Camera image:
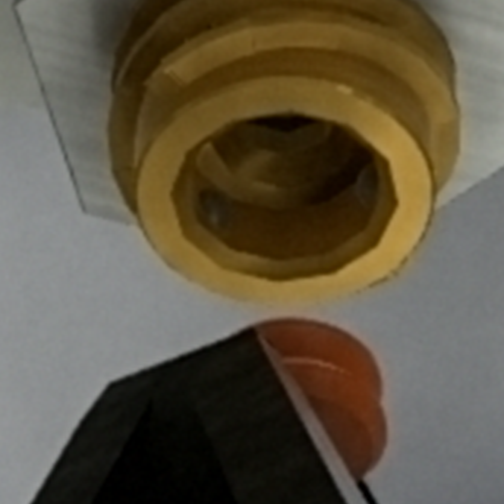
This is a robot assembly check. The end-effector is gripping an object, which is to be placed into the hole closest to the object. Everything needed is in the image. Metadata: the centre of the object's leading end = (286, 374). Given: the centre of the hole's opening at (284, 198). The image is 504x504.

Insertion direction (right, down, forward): [0.00, -0.67, 0.74]
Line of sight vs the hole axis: 41°
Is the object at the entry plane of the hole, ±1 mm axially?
No
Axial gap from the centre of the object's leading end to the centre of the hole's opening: 11.4 mm
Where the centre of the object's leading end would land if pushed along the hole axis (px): (285, 254)
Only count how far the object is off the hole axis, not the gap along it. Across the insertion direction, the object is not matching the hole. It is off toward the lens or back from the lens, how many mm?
Back from the lens, 5.0 mm.
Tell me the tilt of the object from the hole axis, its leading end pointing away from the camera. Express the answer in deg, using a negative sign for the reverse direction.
1
